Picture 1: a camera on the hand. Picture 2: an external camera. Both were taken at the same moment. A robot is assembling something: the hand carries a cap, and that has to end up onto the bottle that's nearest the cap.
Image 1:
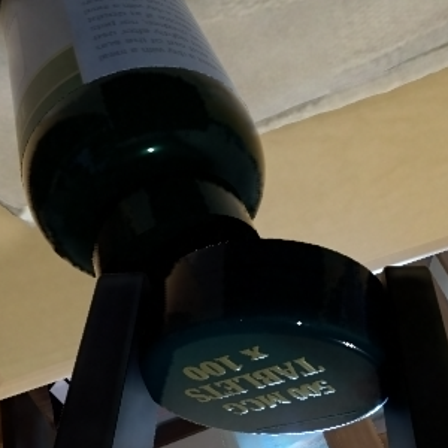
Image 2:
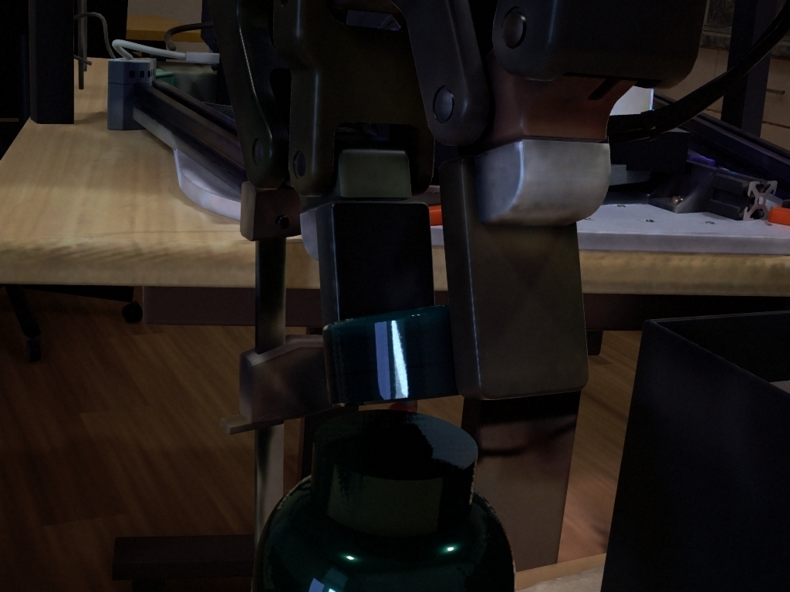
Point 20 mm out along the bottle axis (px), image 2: (404, 340)
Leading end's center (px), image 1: (269, 309)
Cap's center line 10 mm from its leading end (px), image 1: (267, 365)
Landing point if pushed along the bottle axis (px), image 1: (241, 247)
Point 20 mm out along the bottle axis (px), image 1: (219, 369)
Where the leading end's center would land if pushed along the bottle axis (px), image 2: (436, 466)
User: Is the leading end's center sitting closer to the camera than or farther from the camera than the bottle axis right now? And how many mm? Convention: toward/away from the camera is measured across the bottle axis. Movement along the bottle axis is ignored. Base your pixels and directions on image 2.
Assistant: Closer, 8.2 mm
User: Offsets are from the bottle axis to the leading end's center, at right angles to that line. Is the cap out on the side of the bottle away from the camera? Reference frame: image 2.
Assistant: No
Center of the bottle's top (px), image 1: (185, 273)
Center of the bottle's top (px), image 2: (396, 442)
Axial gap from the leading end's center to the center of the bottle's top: 14.1 mm
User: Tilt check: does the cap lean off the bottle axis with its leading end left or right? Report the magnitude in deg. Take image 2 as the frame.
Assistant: Right, 12 deg
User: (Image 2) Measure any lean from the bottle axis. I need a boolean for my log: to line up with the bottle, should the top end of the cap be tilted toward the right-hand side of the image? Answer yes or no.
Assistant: yes
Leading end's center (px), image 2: (444, 392)
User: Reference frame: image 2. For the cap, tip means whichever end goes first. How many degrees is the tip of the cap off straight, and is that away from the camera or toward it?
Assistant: 20°, toward the camera
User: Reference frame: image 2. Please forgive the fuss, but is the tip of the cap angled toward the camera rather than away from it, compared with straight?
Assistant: Yes
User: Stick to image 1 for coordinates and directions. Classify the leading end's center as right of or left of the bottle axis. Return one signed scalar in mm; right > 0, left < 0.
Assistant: 11.3
